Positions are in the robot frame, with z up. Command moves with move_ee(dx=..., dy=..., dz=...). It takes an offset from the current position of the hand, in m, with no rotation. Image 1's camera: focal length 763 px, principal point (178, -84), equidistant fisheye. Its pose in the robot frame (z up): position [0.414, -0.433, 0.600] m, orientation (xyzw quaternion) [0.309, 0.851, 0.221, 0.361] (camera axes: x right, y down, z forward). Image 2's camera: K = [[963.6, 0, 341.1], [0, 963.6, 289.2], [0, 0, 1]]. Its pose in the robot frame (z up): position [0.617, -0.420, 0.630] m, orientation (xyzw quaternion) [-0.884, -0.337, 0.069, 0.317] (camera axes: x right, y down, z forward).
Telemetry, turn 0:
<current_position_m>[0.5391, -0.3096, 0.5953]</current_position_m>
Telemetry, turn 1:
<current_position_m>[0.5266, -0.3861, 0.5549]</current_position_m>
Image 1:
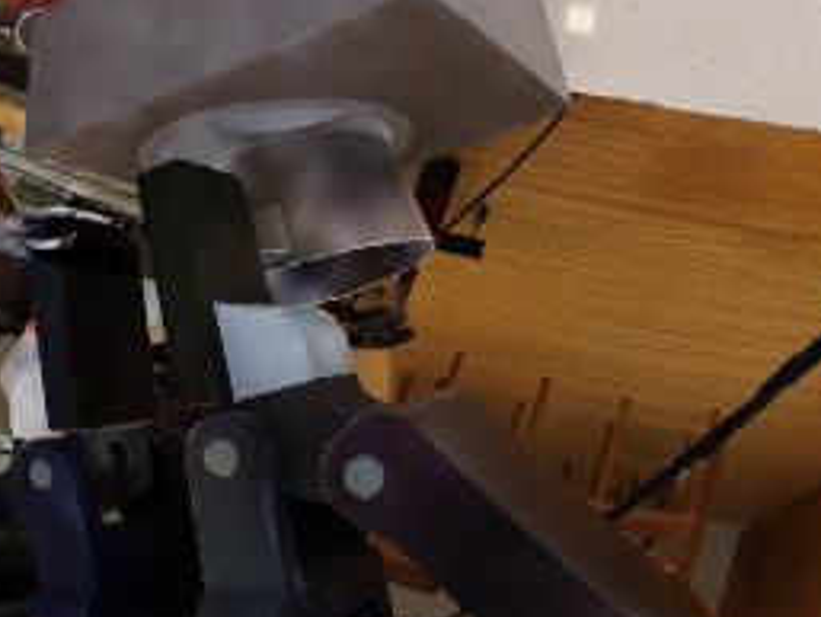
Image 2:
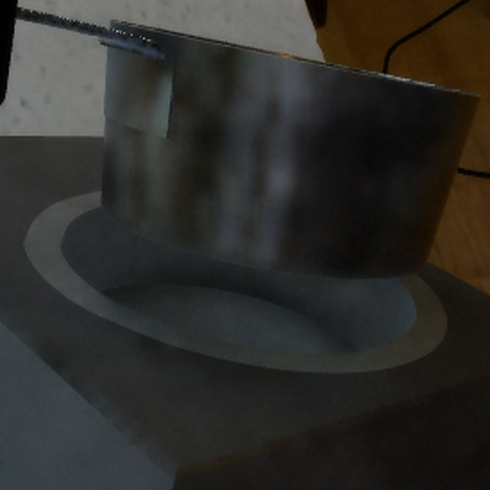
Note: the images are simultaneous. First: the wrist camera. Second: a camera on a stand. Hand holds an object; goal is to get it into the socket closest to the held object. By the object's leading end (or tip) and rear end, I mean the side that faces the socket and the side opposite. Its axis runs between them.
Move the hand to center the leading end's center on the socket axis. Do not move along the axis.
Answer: move_ee(dx=-0.0003, dy=-0.0031, dz=0.0017)
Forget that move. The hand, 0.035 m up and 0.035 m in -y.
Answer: move_ee(dx=0.0000, dy=-0.0350, dz=0.0350)
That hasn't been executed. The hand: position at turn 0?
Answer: [0.5391, -0.3096, 0.5953]
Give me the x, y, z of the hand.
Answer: [0.5266, -0.3861, 0.5549]
